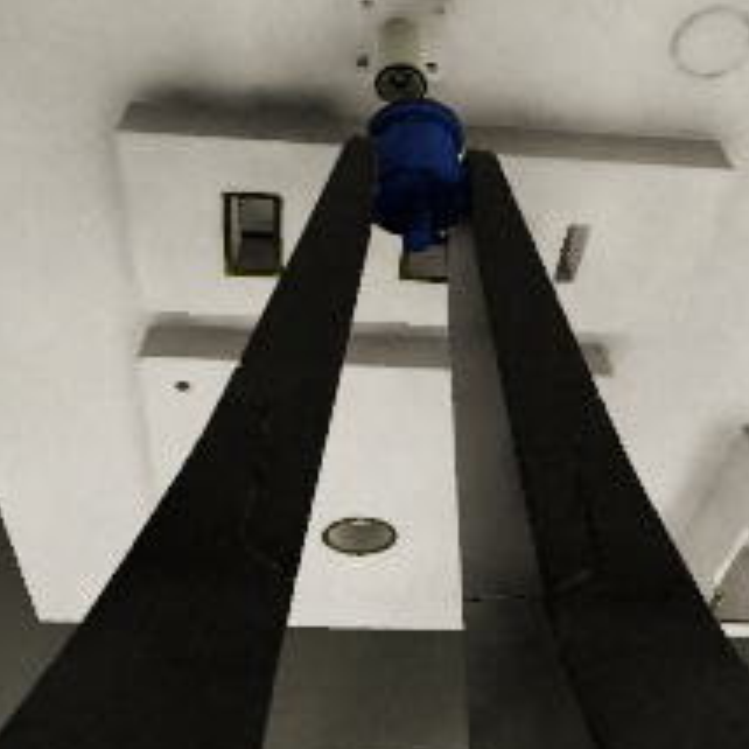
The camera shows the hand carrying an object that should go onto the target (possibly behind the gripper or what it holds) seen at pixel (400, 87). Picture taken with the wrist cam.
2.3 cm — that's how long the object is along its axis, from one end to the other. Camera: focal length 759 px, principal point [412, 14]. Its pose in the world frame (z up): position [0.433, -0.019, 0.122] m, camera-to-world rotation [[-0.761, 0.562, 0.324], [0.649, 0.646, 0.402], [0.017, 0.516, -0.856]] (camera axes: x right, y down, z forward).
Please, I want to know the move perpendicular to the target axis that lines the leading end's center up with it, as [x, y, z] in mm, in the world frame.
[-0.5, -3.7, 0.0]

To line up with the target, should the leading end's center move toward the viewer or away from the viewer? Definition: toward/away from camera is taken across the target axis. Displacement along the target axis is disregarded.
toward

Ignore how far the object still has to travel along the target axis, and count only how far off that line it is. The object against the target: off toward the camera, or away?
away

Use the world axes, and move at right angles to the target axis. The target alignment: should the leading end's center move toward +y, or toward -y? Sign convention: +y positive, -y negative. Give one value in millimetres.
-3.7

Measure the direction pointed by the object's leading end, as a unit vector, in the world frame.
[0.00, 0.00, -1.00]

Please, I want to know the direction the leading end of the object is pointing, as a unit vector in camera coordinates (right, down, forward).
[-0.02, -0.51, 0.86]

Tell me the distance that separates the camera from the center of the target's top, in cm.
12.3 cm

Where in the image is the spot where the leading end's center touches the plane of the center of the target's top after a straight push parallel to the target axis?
[413, 102]

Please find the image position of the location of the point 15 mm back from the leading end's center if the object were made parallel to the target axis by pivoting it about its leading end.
[415, 202]
